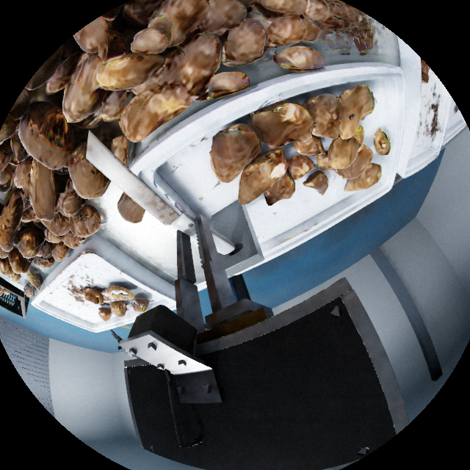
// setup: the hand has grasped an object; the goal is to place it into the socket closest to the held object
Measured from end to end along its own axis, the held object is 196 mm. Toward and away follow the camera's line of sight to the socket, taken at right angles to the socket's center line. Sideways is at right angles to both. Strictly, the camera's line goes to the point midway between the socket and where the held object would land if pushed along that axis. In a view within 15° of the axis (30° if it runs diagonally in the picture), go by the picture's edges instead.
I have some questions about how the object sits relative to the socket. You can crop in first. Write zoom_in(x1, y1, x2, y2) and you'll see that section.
zoom_in(170, 190, 270, 290)
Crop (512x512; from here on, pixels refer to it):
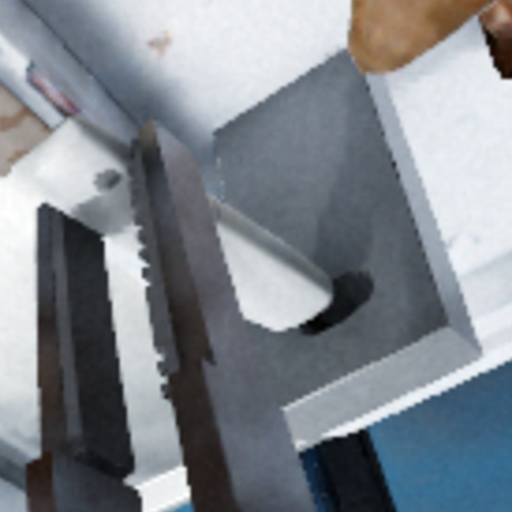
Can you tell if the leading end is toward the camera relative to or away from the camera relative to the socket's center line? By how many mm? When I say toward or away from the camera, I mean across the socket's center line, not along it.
1.0 mm away
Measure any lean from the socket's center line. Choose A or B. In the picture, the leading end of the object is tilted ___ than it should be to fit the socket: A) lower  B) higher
B
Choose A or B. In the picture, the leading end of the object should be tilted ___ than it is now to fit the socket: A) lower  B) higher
A
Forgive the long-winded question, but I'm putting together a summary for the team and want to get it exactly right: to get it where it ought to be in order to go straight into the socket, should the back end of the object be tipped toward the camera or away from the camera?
Away
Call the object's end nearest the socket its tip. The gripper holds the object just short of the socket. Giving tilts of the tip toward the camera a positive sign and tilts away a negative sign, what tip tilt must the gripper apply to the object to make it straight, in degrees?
+9°
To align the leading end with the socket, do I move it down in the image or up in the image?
up
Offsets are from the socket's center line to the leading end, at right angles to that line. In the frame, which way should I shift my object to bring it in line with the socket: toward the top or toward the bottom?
top
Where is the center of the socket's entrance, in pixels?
[334, 302]
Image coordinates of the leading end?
[310, 308]
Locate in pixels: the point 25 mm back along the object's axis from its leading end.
[259, 277]
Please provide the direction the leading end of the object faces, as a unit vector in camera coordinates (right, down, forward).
[0.44, 0.35, 0.82]
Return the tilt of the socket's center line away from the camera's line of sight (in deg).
40
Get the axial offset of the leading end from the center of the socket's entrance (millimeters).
4.9
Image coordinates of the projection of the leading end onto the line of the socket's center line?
[324, 294]
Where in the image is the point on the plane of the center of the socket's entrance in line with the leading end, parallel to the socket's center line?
[320, 316]
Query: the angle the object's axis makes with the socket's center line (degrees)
9
